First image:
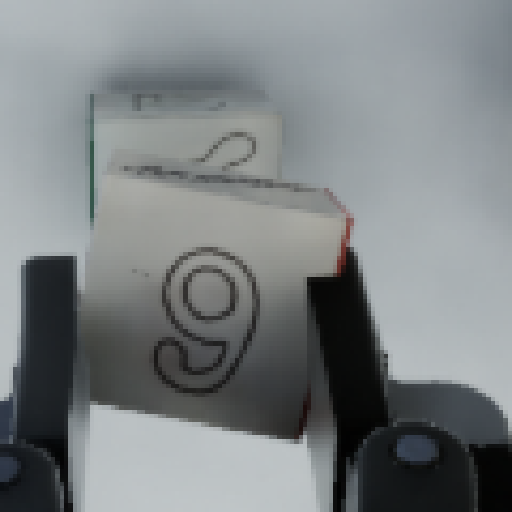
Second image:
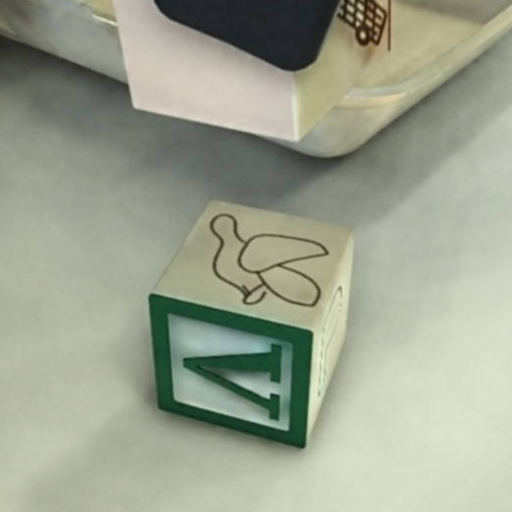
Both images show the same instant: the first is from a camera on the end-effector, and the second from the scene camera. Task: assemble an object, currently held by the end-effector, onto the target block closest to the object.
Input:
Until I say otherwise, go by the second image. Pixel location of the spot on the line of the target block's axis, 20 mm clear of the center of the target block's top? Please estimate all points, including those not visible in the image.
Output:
(257, 164)

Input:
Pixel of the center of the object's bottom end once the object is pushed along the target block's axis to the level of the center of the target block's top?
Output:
(261, 259)

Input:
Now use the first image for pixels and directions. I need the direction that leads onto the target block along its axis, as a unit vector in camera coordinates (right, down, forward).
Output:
[0.02, -0.29, 0.96]

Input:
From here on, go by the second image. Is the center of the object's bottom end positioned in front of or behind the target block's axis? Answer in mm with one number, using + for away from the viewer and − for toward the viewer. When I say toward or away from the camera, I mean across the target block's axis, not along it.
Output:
0.0

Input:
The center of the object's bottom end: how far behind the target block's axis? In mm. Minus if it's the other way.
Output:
0.0

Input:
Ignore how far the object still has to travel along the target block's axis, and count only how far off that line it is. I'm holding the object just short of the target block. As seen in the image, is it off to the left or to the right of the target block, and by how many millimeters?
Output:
To the right, 0.8 mm

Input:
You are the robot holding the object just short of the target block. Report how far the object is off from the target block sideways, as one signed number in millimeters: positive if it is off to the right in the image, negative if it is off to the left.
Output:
+0.8 mm

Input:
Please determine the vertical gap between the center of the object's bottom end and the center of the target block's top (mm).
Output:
35.3

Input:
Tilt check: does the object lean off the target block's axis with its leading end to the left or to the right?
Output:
Right

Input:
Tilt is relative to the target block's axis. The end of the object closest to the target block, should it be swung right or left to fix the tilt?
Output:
It should be swung left.

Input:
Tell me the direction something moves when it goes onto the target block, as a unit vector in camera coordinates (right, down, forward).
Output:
[0.02, 0.77, 0.64]

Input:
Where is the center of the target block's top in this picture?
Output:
(256, 259)

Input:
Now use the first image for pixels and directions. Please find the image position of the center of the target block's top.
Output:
(185, 206)

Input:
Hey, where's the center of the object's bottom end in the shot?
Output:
(198, 268)

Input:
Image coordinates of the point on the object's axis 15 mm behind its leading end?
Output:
(202, 287)

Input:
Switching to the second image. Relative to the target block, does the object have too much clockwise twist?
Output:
Yes.

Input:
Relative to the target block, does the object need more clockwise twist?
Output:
No.

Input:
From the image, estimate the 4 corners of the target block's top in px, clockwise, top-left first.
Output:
(210, 197), (358, 226), (313, 334), (145, 295)

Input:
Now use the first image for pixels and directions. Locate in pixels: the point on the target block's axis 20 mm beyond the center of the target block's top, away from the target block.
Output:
(191, 236)

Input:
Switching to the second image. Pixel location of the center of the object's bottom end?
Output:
(263, 80)

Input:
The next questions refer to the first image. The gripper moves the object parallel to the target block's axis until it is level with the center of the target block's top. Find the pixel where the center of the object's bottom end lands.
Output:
(187, 210)
